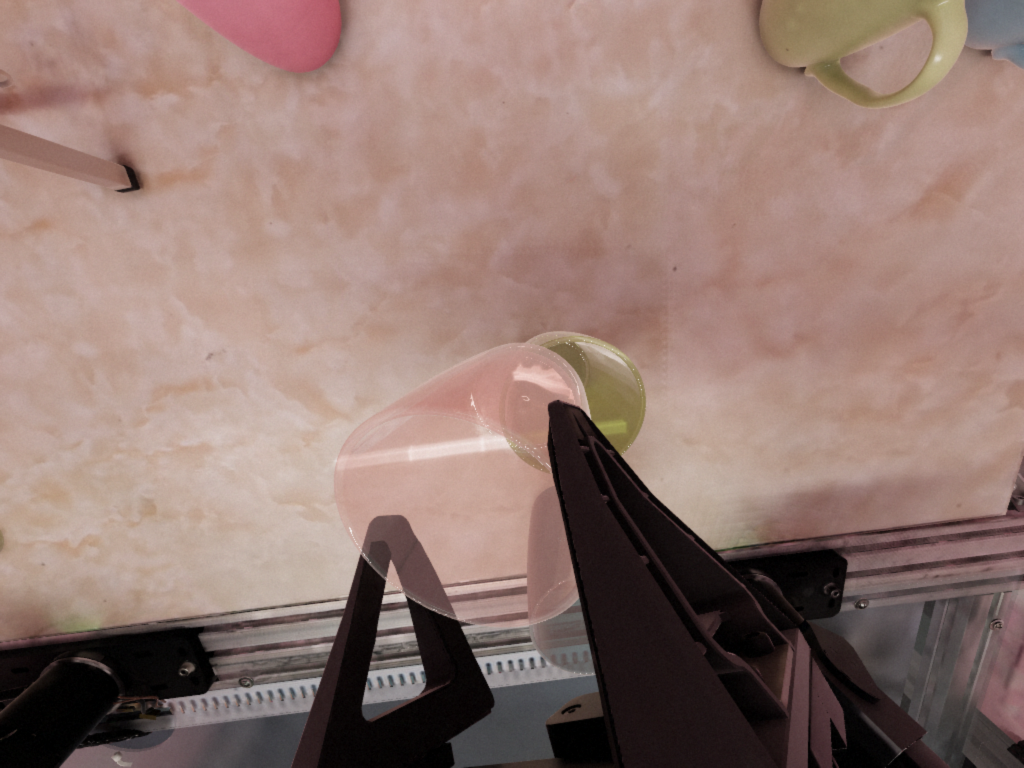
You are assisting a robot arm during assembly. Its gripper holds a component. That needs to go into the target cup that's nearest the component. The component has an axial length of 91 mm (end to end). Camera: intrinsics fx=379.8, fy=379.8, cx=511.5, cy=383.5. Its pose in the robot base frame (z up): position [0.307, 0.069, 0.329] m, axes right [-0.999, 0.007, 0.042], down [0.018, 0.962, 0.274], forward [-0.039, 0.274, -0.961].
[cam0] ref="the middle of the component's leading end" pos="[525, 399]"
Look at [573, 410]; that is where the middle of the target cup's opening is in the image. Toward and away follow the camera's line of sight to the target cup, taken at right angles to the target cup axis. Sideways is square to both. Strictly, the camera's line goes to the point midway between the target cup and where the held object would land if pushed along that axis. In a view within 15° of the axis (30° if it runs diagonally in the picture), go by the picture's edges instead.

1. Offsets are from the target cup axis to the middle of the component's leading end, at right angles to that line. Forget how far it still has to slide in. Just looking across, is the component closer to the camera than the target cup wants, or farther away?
closer

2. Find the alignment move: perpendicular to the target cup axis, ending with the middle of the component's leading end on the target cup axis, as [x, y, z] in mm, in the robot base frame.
[-28.1, 12.4, 0.0]

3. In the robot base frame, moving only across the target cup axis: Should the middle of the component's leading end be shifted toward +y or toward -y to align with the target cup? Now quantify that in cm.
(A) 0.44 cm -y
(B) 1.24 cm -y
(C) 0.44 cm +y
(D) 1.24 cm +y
D

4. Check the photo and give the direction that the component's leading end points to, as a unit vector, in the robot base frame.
[-0.31, -0.14, -0.94]

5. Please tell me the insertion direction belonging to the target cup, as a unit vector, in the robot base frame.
[0.00, 0.00, -1.00]
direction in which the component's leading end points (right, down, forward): [0.27, -0.40, 0.88]
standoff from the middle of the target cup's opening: 1.62 cm
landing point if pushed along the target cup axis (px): [523, 390]
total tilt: 20.0 degrees
